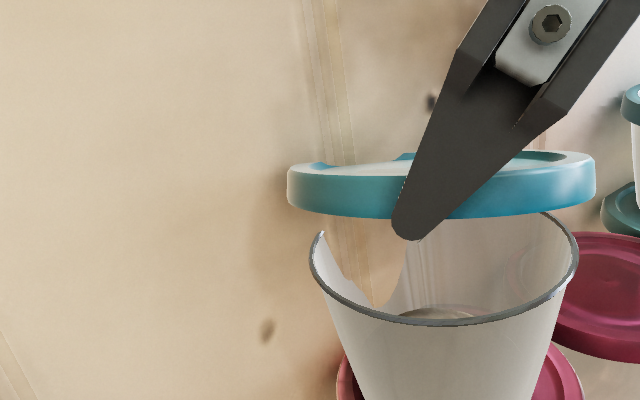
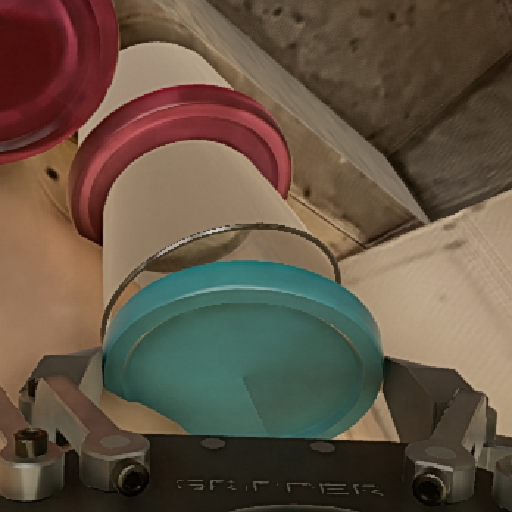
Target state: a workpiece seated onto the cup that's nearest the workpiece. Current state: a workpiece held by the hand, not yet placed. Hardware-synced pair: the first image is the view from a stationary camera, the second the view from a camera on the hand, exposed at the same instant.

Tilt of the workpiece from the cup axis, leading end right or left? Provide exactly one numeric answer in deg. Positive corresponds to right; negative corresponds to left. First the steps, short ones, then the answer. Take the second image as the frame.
Leading end at [241, 359]
10 mm back along its center line: [242, 387]
If it were straight, that would be at [252, 387]
The difference has a component of 9.0 px left
At about 3.53 px/mm, that's 9.0 / 3.53 = 2.5 mm
Its rear end leans asin(2.5 / 10) = 14° that way, so its leading end points right
Answer: 14

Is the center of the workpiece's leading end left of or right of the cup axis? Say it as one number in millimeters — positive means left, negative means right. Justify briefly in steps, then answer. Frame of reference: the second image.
Leading end at [241, 359], cup at [225, 318]
Gap along the axis ≈ 16.0 mm
Pushed straight on, it lands at [226, 319]
Its miss has a component of 1.4 px right
Scale that way ≈ 3.26 px/mm
Offset = 1.4 / 3.26 = 0.4 mm
Answer: -0.4

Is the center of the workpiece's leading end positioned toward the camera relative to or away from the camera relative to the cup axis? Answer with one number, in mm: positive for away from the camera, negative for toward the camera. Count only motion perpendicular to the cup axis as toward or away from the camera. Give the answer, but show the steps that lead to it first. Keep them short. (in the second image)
The second image: leading end at [241, 359], cup at [225, 318]
The first image: leading end at [429, 190], cup at [433, 238]
Let g be the gap along the axis, d the offset away from the second image's camera, and s the offset to the right in the second image
s ≈ 0.4 mm
In the second image it looks 13.0 mm out along the axis: 0.79 g + 0.61 d = 13.0
In the first image it looks -0.3 mm across the axis (right is positive): -0.97 d + 0.23 s = -0.3
Solving: g = 16.1 mm, d = 0.4 mm
Answer: 0.4

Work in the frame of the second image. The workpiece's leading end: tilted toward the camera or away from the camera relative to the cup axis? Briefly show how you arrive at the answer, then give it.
If it were straight, the workpiece would be seen about 56° from end-on
It's seen about 51° from end-on
Its rear end leans 56 - 51 = 5° toward the camera, so its leading end points away from the camera
Answer: away
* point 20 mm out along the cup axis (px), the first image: [430, 176]
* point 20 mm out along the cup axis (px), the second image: [244, 370]
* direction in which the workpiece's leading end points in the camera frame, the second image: [0.01, -0.68, 0.73]
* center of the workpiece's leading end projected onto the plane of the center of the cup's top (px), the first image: [432, 239]

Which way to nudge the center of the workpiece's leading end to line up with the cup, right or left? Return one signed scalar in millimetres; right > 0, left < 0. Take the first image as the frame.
0.3

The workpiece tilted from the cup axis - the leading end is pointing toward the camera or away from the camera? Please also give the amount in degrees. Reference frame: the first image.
toward, 16°

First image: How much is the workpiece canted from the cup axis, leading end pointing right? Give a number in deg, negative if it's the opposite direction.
-2
